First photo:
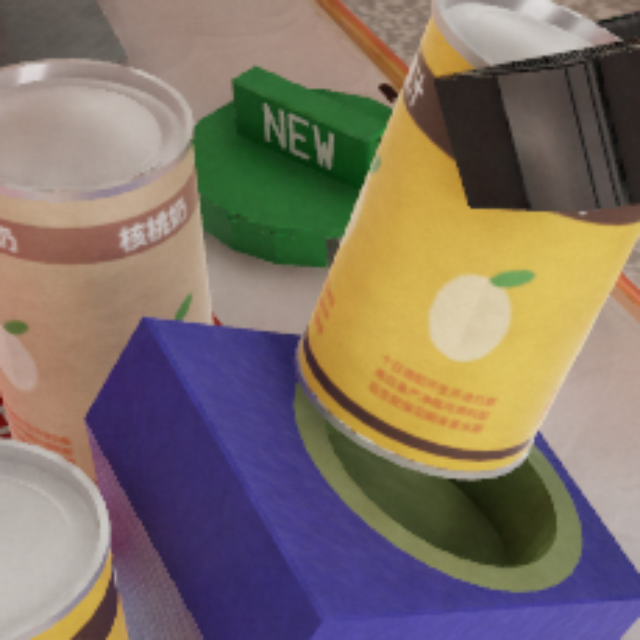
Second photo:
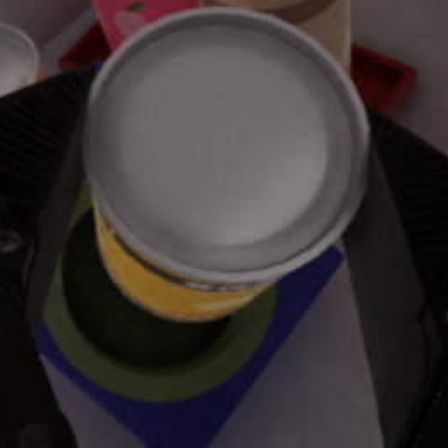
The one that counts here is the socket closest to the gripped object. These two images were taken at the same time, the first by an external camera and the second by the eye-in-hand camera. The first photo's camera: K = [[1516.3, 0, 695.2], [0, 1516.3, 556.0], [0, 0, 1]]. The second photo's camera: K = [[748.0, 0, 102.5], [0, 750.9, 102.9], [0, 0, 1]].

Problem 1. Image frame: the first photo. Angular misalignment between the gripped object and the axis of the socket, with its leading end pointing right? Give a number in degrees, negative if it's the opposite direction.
9

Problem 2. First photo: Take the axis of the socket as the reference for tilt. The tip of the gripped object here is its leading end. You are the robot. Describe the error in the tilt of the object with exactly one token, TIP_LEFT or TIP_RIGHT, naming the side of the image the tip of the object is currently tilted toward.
TIP_RIGHT

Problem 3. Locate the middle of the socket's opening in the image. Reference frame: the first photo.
(445,467)

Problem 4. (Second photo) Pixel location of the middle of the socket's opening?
(157,273)

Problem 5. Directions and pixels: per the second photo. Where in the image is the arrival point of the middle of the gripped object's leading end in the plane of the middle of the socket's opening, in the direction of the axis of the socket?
(186,226)

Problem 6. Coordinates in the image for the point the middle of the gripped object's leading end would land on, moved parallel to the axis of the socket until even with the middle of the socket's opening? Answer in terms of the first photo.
(404,413)

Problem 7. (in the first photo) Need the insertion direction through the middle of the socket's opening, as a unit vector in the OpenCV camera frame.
[-0.59, 0.66, 0.46]

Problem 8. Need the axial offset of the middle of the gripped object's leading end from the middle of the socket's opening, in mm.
5.9

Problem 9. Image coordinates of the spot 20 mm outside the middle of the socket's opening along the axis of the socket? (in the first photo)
(488,409)

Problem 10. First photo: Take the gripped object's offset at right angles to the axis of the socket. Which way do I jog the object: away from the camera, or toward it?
toward

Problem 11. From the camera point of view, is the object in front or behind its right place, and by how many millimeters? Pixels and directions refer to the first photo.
Behind, 9.5 mm

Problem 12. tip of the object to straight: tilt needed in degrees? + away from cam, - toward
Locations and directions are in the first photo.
-3°

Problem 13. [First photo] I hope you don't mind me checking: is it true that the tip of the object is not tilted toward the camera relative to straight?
Yes

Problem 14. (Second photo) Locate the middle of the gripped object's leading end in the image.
(188,226)

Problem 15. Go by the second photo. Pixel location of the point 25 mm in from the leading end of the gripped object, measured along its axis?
(195,208)

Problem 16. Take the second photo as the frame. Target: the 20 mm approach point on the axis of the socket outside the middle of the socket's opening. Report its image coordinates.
(163,274)

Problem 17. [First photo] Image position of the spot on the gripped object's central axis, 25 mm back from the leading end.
(454,314)

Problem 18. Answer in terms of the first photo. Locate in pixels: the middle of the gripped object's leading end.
(416,396)

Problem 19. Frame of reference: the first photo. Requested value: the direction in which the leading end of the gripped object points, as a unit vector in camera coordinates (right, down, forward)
[-0.45, 0.72, 0.52]
